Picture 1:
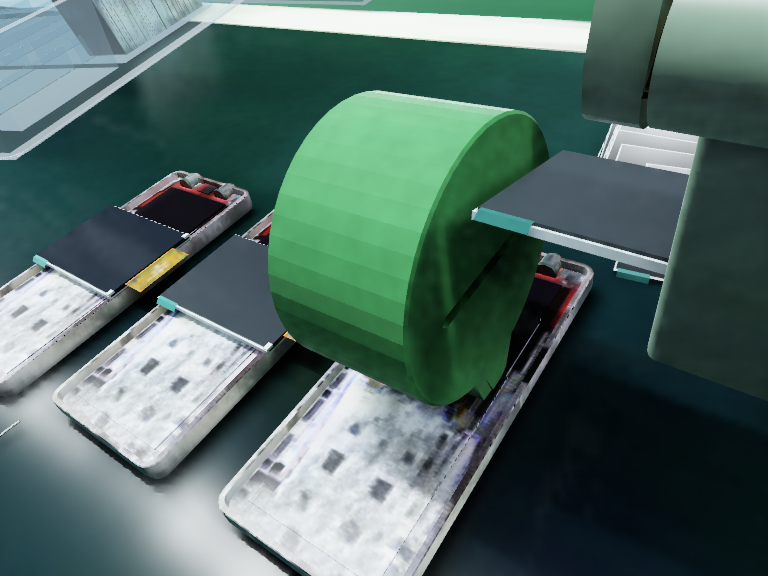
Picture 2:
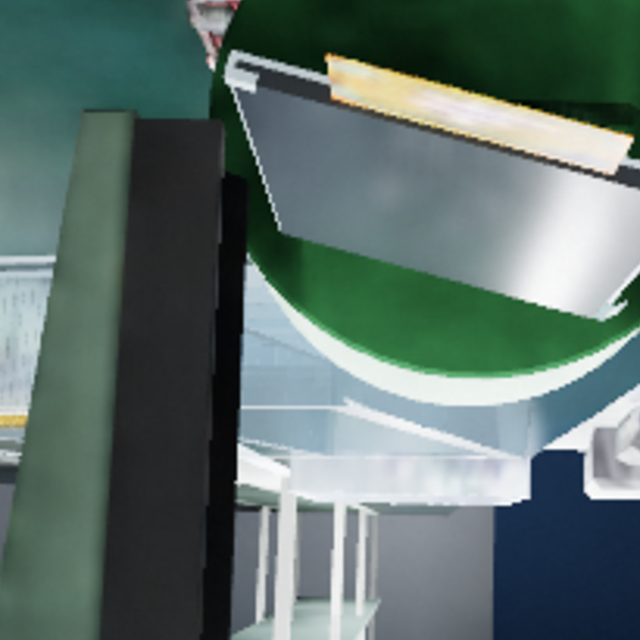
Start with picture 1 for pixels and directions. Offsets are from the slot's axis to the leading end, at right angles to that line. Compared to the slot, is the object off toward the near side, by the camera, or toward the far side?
Toward the near side, 12.5 mm.
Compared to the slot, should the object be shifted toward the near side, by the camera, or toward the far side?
Toward the far side, 12.5 mm.
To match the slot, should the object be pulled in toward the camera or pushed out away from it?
Pushed out
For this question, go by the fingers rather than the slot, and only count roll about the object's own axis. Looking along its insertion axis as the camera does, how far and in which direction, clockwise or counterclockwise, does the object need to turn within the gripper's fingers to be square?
It needs to turn 15° counterclockwise in the fingers.
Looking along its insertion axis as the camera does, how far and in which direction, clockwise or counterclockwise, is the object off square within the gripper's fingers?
It's 15° clockwise off square in the fingers.
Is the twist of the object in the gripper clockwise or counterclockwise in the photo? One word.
clockwise
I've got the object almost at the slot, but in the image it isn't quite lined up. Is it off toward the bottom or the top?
top
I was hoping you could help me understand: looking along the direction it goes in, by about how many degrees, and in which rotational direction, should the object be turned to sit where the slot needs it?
14° counterclockwise
